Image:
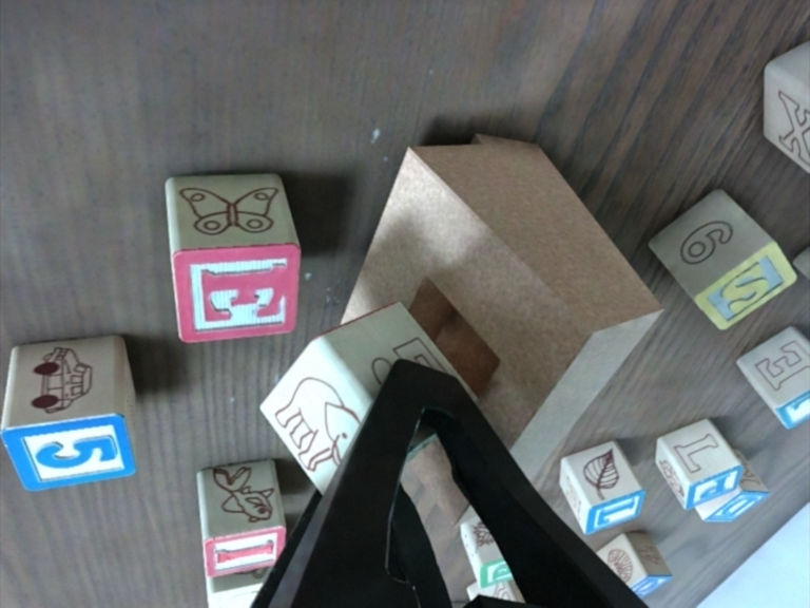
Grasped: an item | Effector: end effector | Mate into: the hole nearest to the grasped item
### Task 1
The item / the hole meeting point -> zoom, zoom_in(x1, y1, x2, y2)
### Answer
zoom_in(200, 180, 600, 580)
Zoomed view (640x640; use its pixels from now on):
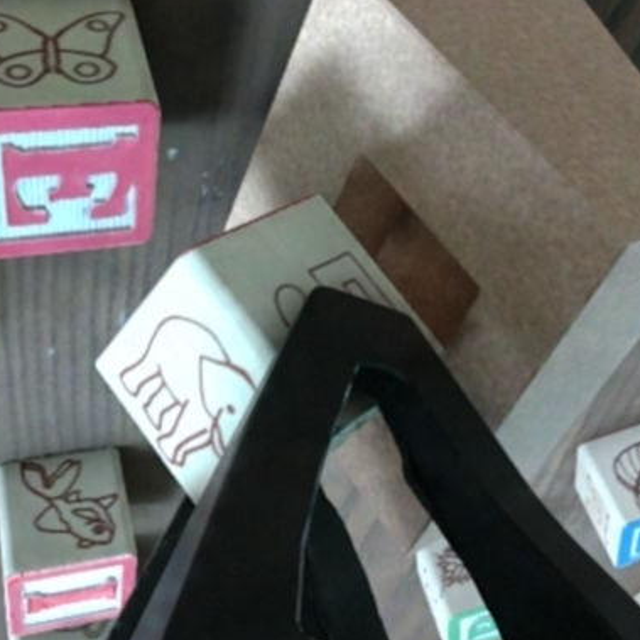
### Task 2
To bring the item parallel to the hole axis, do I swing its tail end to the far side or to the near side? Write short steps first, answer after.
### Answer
If it were straight, the item would be seen about 53° from end-on
It's seen about 42° from end-on
Its tail end leans 53 - 42 = 11° to the near side, so its leading end points to the far side
So: far side
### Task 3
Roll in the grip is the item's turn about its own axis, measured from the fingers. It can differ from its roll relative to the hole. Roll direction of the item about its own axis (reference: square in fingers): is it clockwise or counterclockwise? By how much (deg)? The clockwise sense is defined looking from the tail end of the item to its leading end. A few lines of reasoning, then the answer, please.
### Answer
Across its leading end, its midline runs from (271, 246) to (393, 400)
Square in the fingers, that would run from (266, 253) to (399, 393)
So it's rolled about 7° clockwise
So: clockwise, 7°
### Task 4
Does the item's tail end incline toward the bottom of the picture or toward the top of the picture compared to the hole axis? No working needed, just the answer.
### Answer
down
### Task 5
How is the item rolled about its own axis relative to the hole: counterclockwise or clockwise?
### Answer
clockwise
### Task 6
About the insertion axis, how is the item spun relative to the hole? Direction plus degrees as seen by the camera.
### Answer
CW 12°
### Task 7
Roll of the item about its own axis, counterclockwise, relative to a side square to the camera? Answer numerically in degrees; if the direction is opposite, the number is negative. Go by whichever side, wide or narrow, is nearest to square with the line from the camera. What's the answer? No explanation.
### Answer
11
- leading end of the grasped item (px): (331, 321)
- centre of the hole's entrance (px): (381, 285)
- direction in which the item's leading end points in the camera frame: [0.58, -0.26, 0.77]
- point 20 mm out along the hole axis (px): (281, 315)
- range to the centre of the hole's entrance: 17.3 cm
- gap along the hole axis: 11.3 mm
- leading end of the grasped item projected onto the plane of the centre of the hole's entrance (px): (385, 304)
